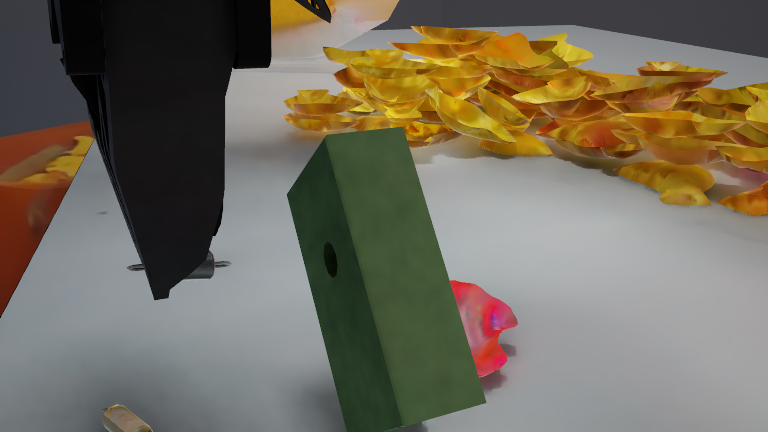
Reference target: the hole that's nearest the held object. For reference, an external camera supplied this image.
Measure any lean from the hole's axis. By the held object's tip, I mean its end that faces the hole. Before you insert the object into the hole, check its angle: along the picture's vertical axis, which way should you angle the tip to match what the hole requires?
Up
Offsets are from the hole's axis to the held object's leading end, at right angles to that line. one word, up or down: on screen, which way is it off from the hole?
up
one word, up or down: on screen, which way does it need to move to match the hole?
down
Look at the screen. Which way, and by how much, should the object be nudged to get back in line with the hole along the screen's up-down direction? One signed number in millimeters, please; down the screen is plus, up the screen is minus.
+3 mm
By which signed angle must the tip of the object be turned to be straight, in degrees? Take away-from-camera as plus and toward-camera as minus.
-3°
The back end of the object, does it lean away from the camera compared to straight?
No
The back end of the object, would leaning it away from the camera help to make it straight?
Yes
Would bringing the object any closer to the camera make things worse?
No
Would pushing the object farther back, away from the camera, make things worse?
Yes
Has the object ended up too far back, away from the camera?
Yes
